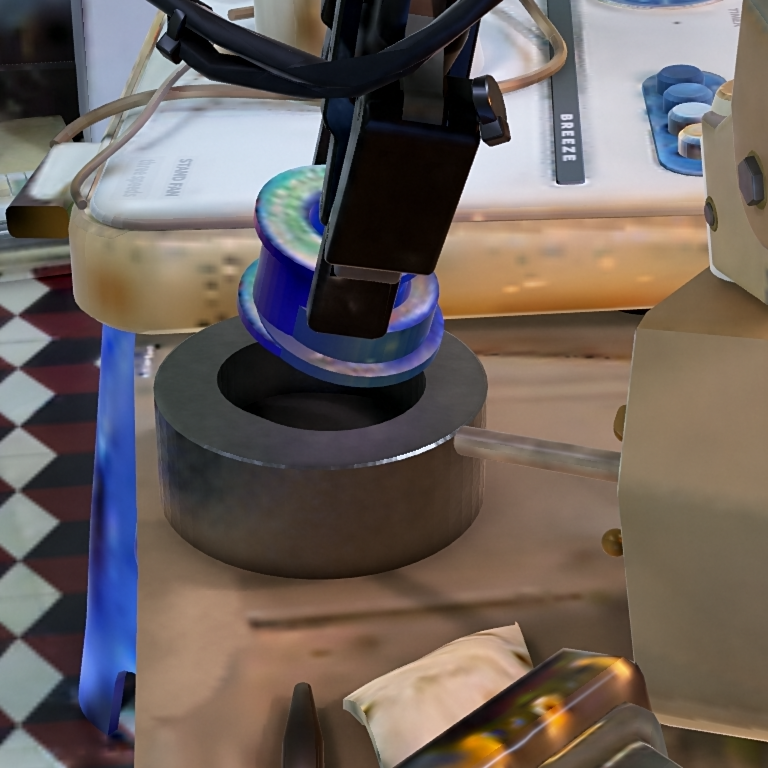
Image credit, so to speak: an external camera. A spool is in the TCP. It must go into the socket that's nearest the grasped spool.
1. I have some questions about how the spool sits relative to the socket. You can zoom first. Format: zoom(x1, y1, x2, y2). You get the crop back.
zoom(190, 130, 600, 540)
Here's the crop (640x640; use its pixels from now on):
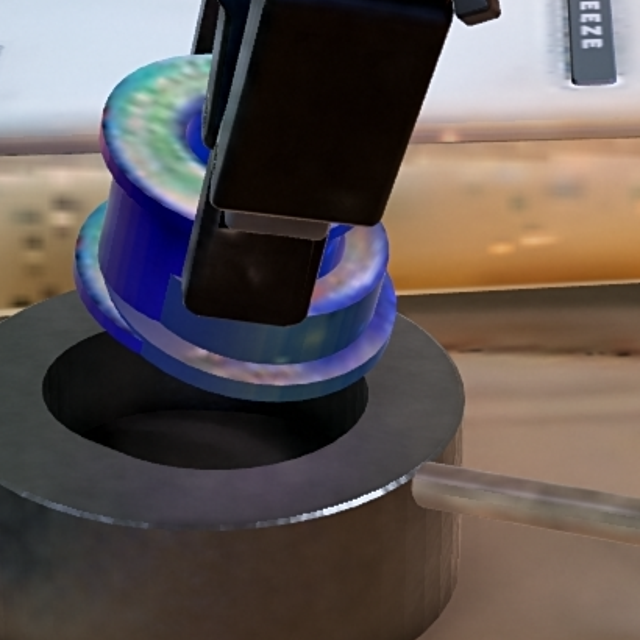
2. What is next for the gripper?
Swing the spool's back end 12° left and 13° away from the camera, pivoting on its lower end. Shift the spool 5.1 mm left. Then guide it straight in.
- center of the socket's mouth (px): (204, 389)
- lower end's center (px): (231, 295)
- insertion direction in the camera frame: [0.00, 0.87, 0.50]
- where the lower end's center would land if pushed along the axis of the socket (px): (232, 388)
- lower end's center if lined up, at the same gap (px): (203, 296)
